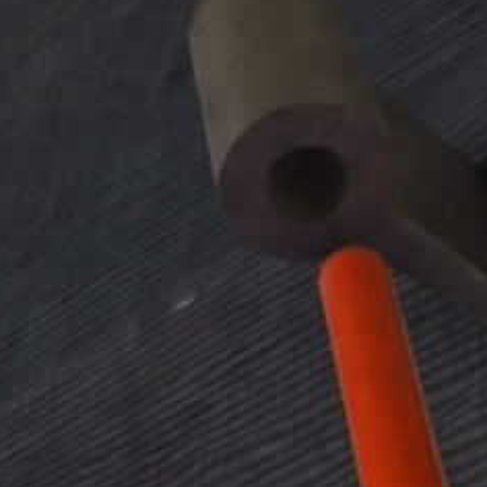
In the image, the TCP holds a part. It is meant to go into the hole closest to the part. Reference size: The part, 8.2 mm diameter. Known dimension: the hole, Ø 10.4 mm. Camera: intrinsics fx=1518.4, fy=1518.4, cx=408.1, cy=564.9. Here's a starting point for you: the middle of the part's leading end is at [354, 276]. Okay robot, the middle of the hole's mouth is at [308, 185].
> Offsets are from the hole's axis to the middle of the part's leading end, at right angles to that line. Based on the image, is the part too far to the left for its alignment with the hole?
No
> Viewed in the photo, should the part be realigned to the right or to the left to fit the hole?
Left
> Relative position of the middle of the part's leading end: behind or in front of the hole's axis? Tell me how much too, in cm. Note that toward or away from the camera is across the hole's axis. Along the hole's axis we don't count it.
0.5 cm behind
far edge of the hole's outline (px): [318, 222]
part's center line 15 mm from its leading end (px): [372, 354]
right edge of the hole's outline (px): [351, 173]
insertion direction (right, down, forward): [-0.18, -0.69, 0.70]
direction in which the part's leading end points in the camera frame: [-0.16, -0.69, 0.71]
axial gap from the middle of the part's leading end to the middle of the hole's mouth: 1.4 cm
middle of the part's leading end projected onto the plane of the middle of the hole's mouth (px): [336, 212]
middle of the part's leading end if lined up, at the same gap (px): [325, 249]
